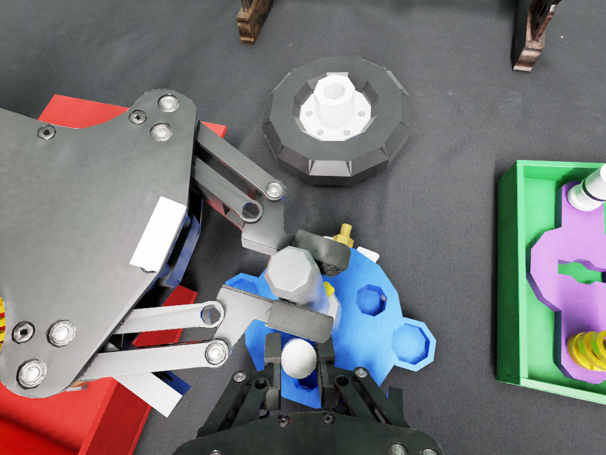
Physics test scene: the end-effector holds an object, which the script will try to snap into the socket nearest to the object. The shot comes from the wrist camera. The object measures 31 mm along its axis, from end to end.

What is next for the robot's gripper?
Swing the object's rear end 10° left and 4° up in the image, pivoting on its leading end. Shift the object 5.6 mm right and 10.8 mm down in the image. Then slide it straight in.
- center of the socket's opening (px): (307, 373)
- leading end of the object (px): (296, 354)
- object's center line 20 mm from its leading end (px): (297, 357)
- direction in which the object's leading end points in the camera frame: [-0.06, 0.29, 0.96]
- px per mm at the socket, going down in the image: 1.9

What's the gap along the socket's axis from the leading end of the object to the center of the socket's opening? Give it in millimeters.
Hard to tell from nearly end-on: probably 0 to 9 mm. A side view would settle it.
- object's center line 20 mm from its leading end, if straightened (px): (291, 354)
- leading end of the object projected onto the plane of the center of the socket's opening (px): (297, 354)
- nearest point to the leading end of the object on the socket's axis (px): (305, 374)
